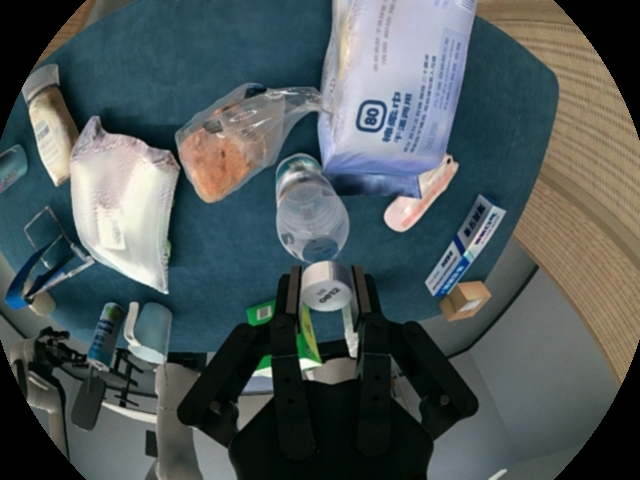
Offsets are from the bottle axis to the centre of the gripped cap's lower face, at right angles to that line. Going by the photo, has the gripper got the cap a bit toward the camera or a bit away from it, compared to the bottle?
A bit away from the camera, 3 mm.

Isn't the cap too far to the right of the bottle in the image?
No

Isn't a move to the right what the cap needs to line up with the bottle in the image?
Yes

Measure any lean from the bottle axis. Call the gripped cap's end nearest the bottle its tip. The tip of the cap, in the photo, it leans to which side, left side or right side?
right

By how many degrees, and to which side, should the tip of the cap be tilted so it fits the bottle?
10° to the left

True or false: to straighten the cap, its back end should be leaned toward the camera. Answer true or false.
false

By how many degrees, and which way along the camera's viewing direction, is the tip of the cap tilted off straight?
3° away from the camera
